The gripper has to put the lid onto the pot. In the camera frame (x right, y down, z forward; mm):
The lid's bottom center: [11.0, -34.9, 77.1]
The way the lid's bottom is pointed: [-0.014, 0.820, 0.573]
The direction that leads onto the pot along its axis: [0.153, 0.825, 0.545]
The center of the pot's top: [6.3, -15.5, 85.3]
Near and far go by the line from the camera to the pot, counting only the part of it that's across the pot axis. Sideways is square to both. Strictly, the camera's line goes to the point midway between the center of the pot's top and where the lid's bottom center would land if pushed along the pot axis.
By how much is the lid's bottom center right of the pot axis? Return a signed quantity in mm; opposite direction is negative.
8
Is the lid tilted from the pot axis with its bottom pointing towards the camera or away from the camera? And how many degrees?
0.9° away
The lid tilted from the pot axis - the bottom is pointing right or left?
left
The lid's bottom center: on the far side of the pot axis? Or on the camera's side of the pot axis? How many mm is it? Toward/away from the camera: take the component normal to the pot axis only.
4 mm to the far side
